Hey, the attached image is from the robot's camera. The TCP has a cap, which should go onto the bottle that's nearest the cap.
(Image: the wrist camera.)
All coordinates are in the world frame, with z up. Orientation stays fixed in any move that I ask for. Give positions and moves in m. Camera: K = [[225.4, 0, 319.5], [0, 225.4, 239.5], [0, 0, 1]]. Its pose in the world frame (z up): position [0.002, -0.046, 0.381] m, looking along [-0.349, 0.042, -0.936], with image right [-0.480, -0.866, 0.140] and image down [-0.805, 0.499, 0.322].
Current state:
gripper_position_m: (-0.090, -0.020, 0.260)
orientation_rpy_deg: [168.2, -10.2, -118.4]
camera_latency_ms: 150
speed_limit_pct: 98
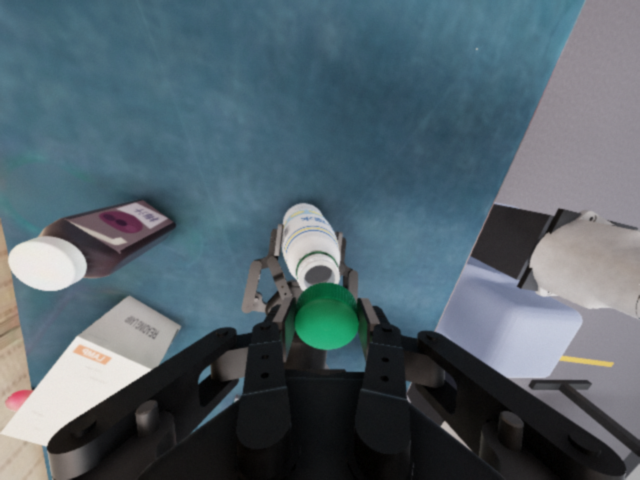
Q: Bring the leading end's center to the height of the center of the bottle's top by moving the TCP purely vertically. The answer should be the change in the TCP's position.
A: (0.000, 0.000, -0.034)
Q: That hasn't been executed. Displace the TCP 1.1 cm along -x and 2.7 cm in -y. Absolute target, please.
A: (-0.101, -0.047, 0.260)
